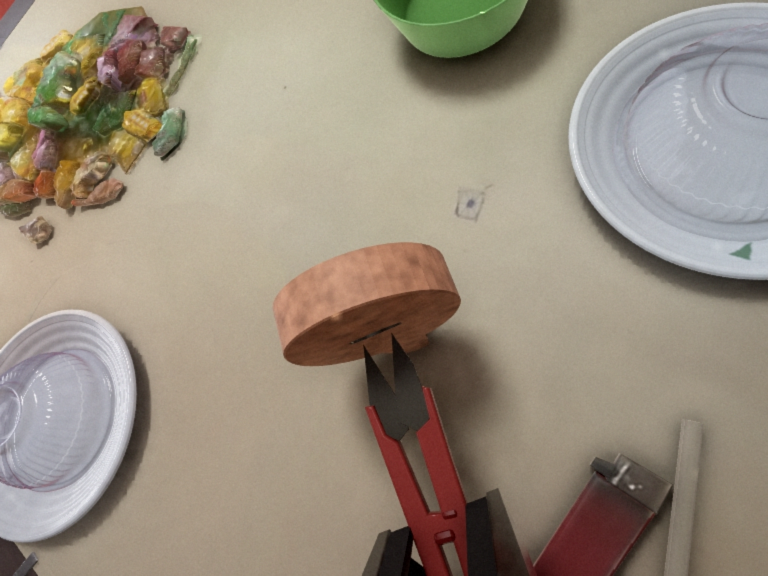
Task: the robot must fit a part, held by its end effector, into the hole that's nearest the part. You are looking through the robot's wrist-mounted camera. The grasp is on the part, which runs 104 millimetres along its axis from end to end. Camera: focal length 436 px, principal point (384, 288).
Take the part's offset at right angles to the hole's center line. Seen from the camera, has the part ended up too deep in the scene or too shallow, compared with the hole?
Too deep
